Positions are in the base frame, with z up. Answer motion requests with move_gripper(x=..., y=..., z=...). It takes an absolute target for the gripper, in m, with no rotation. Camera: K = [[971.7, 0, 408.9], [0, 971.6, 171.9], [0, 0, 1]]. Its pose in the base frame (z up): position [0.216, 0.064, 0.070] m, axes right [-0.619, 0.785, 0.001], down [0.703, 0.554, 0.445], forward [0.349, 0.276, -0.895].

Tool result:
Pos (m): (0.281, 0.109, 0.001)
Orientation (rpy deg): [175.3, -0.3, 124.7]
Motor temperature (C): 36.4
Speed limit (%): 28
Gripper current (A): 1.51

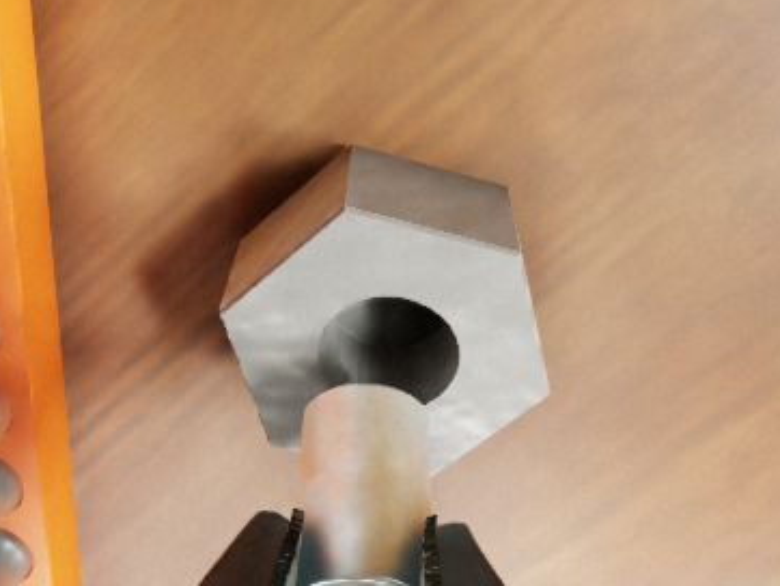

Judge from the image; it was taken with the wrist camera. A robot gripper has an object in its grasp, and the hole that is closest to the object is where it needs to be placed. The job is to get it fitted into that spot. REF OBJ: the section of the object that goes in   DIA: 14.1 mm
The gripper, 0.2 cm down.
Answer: move_gripper(x=0.281, y=0.109, z=-0.001)
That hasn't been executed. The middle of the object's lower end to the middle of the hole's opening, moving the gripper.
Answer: move_gripper(x=0.276, y=0.108, z=-0.004)
